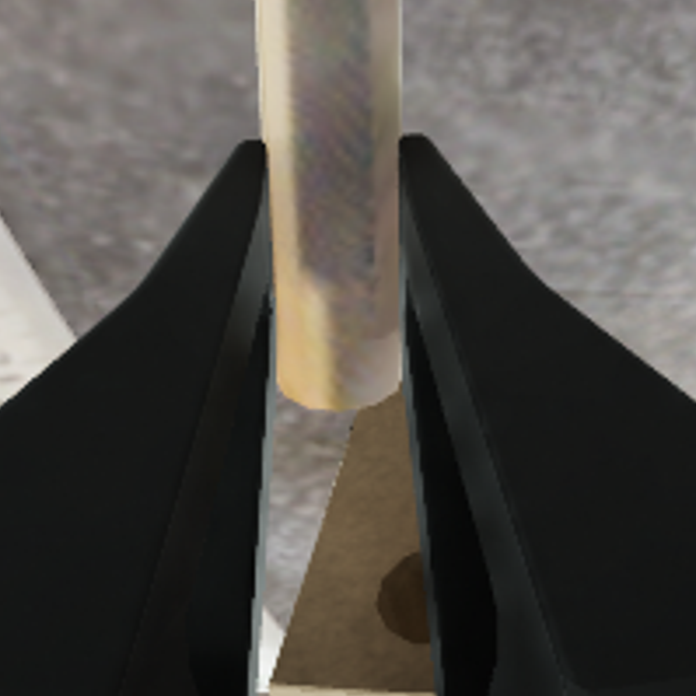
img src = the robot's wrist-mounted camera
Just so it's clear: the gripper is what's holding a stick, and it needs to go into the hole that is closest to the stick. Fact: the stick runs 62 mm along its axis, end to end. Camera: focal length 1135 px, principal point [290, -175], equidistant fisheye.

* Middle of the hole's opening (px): [444, 592]
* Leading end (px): [339, 375]
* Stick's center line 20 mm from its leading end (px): [333, 217]
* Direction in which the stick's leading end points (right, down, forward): [0.05, 0.99, 0.13]
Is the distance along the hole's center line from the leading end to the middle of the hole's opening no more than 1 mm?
No
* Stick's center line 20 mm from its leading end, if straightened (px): [297, 232]
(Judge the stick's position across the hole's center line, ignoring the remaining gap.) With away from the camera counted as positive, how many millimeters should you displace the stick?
-8.8 mm
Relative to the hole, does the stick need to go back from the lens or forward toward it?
Forward toward the lens, 8.8 mm.
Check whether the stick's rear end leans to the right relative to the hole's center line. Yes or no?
Yes
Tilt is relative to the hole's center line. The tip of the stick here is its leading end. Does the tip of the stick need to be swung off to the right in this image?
Yes.
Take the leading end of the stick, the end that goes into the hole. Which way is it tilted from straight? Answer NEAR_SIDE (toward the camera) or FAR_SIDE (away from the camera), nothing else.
NEAR_SIDE
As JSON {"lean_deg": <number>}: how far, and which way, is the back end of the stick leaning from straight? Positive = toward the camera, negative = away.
{"lean_deg": -5}
